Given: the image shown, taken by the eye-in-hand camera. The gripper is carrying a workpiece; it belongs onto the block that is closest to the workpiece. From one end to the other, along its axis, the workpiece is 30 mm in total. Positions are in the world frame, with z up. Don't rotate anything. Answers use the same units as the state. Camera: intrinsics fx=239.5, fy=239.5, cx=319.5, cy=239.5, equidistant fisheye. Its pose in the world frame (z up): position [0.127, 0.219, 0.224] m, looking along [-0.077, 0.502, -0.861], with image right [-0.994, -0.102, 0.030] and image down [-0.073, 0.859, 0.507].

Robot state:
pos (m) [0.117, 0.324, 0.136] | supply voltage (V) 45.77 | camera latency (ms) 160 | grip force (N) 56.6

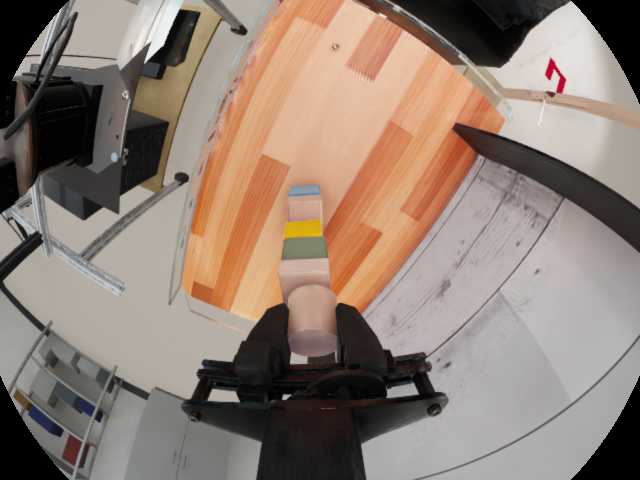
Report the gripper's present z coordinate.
0.136
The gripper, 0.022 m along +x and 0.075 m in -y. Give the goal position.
[0.139, 0.249, 0.136]
